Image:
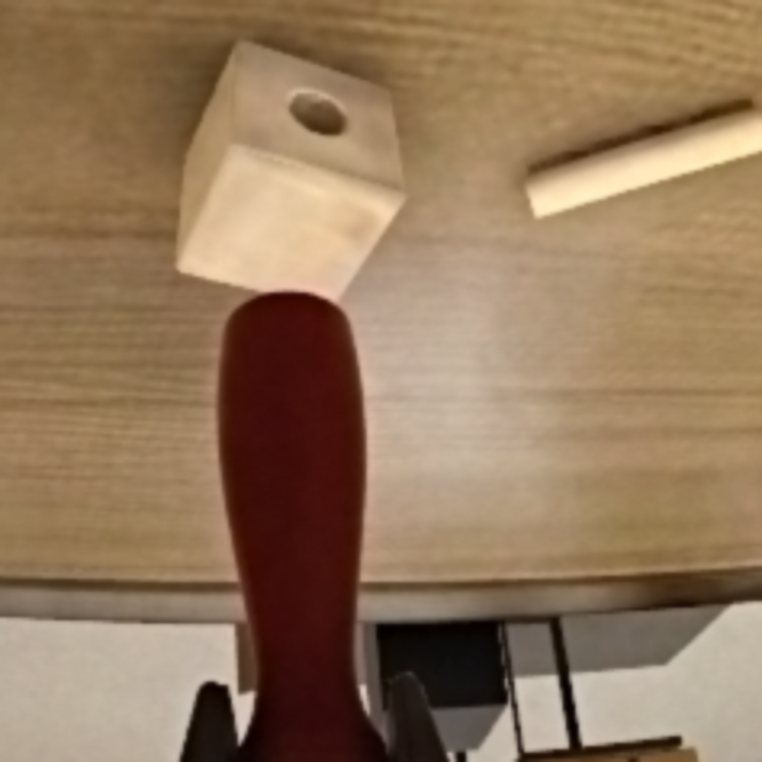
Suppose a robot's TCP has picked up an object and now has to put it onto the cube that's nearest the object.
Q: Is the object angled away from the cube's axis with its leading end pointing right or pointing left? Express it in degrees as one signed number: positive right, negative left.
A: -1
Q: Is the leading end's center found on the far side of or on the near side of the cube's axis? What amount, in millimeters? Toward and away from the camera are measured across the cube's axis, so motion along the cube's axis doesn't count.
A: near side, 7.6 mm
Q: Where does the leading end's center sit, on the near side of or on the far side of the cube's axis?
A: near side
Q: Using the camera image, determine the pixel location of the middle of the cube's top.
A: [286, 237]
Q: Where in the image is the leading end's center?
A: [287, 331]
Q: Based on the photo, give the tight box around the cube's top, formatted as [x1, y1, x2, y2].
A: [173, 146, 408, 313]
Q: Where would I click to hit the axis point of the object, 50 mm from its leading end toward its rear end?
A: [303, 688]
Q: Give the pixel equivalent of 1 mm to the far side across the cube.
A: 4.4
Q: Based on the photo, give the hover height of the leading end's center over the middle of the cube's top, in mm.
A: 25.7 mm
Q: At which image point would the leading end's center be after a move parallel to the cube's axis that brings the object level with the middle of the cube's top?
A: [286, 202]
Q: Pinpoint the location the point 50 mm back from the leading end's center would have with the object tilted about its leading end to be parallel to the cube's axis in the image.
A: [298, 690]
